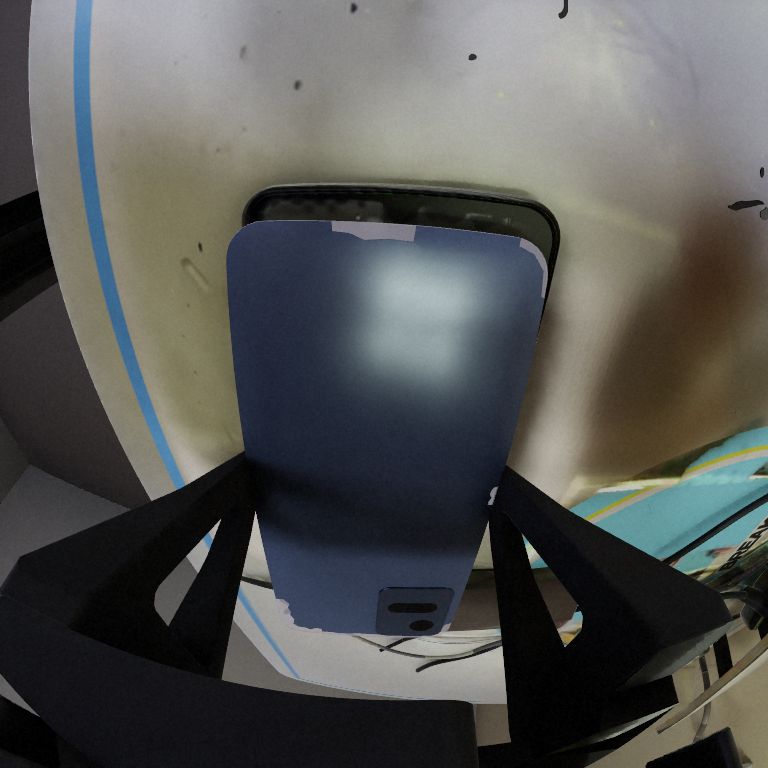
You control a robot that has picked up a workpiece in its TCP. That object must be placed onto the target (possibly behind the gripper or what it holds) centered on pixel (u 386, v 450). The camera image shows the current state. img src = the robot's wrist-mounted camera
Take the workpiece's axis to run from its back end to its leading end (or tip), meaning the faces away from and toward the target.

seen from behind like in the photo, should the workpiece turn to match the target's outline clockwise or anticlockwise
anticlockwise

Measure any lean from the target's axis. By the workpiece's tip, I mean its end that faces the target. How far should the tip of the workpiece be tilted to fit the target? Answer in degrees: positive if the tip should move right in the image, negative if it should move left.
+7°

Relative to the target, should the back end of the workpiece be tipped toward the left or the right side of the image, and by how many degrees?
Toward the left side, 7 degrees

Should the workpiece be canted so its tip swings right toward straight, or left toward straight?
Right

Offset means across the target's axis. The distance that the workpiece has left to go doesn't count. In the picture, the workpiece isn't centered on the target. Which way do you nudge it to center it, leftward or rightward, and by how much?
Rightward, 0.8 mm

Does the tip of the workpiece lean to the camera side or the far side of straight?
It leans to the far side, by 12°.

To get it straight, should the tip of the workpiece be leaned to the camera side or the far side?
Lean it 12° to the camera side.

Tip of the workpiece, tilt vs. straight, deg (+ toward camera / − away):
-12°
